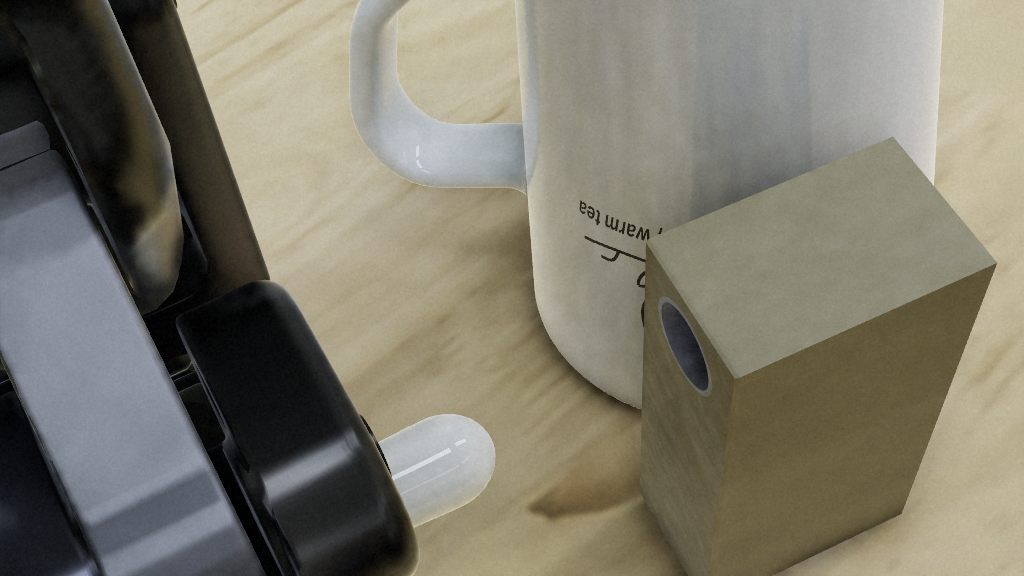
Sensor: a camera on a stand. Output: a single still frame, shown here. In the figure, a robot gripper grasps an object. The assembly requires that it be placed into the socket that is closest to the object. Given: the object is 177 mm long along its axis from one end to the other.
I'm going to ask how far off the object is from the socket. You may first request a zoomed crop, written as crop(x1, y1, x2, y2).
crop(240, 26, 790, 576)
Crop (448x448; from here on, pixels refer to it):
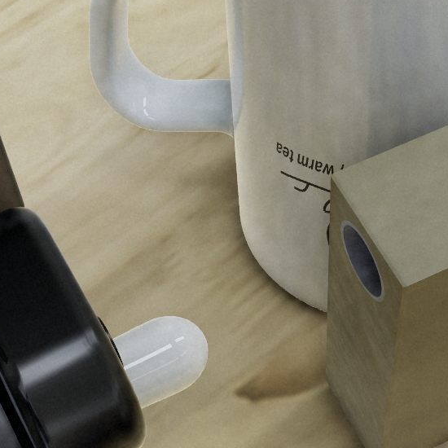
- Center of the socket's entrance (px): (362, 261)
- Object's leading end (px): (204, 337)
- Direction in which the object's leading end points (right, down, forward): [0.89, -0.39, 0.26]
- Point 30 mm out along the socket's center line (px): (210, 327)
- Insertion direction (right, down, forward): [0.91, -0.38, 0.19]
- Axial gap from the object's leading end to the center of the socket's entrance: 31 mm
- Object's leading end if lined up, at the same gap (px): (203, 330)
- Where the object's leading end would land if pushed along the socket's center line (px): (361, 268)
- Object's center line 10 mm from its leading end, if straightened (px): (152, 359)
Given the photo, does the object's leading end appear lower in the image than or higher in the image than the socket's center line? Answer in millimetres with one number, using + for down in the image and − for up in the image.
+1
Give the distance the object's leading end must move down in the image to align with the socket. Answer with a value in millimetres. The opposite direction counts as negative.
-1
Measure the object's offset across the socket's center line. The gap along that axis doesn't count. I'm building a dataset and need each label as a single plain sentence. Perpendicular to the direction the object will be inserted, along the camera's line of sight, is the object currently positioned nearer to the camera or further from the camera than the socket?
It is positioned further from the camera.
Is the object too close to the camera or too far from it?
Too far
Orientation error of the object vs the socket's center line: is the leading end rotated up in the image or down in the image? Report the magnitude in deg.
1 degree up
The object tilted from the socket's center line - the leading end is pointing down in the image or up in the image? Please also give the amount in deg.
1 degree up
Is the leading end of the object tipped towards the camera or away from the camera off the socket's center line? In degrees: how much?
4 degrees away
